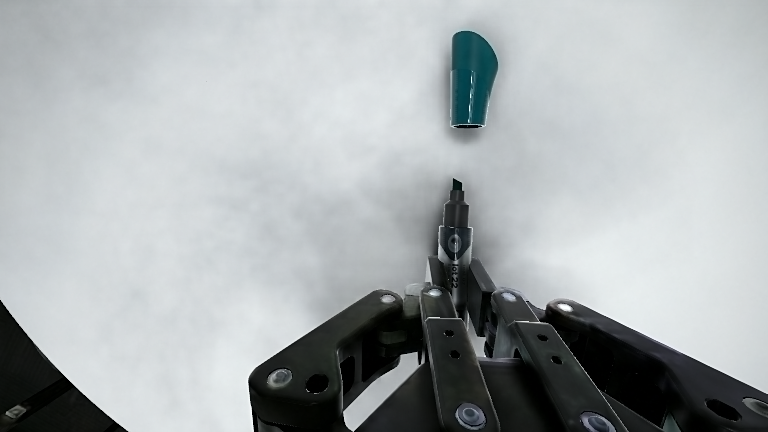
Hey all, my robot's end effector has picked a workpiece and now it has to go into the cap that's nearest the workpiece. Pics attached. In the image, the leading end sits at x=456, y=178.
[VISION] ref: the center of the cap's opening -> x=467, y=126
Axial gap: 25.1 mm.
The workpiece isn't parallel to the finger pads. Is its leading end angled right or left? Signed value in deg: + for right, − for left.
0
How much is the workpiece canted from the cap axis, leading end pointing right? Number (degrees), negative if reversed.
-1
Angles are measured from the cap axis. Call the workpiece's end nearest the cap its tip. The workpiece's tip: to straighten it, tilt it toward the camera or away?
Toward, by 8°.
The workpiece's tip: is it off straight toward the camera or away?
Away, by 8°.
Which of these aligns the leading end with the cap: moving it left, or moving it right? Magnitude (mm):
Right, 4.1 mm
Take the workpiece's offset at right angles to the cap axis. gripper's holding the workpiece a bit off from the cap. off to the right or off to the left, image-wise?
to the left
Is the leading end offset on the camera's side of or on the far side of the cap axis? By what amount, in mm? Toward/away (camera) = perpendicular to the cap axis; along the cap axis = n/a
Unclear from this view: somewhere between 2.0 mm to the camera's side and 14.0 mm to the far side. A closer look or another angle would help.
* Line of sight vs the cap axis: 83°
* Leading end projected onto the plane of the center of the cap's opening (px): x=459, y=126
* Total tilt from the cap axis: 8°
